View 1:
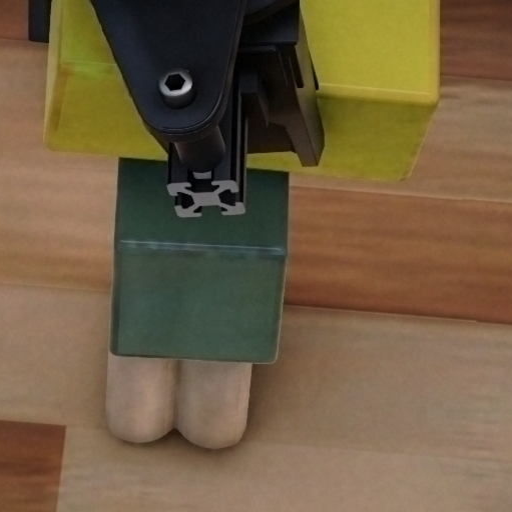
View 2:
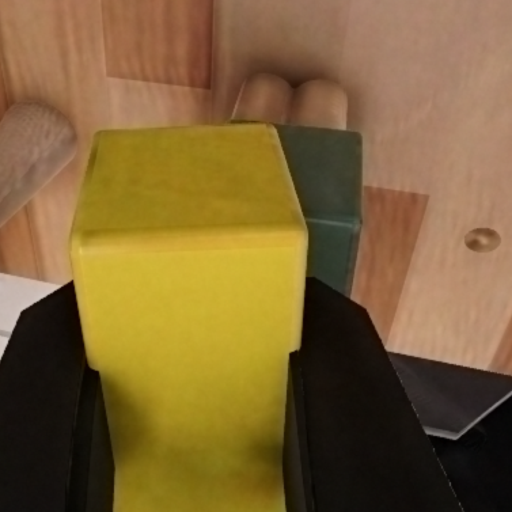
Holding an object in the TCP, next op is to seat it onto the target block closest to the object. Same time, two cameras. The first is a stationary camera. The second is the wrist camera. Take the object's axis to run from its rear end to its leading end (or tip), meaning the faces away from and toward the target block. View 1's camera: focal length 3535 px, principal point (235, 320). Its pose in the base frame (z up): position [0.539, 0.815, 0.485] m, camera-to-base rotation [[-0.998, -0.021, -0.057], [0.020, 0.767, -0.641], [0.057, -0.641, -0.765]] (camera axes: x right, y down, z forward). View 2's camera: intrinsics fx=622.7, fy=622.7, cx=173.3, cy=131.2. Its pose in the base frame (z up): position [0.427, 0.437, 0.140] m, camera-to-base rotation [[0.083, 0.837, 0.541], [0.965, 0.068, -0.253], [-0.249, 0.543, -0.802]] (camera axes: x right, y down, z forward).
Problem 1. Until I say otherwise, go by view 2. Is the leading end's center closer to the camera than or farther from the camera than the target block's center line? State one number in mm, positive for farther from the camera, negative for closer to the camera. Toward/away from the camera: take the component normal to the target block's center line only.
-1
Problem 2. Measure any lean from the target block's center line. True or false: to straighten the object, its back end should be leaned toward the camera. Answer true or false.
false
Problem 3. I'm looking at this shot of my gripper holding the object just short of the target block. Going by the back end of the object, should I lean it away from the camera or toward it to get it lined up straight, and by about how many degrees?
Away from the camera, 7°
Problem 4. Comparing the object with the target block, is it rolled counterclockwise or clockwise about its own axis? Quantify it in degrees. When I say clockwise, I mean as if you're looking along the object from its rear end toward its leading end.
counterclockwise, 1 degree
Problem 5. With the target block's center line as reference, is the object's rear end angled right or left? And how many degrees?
right, 14 degrees
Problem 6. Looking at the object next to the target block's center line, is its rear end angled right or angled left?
right
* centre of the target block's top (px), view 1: (203, 183)
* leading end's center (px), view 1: (228, 93)
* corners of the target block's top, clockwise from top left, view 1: (120, 113), (291, 123), (288, 255), (111, 245)
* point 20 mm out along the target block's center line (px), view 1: (209, 99)
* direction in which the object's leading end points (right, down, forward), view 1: [-0.13, 0.42, 0.90]
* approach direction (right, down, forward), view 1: [-0.06, 0.64, 0.77]
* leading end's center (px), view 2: (190, 270)
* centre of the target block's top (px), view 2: (273, 269)
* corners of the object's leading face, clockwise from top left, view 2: (91, 126), (275, 117), (266, 382), (125, 387)
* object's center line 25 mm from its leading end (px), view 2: (195, 387)
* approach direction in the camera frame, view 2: [0.25, -0.54, 0.80]
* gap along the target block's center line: 7 mm
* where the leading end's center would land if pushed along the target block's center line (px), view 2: (198, 244)
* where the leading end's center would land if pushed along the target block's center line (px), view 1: (226, 121)
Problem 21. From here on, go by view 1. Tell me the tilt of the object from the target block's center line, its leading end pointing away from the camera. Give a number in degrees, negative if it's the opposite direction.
+15
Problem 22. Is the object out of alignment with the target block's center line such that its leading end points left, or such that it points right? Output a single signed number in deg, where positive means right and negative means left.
-5
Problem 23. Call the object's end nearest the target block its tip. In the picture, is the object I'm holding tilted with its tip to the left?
Yes
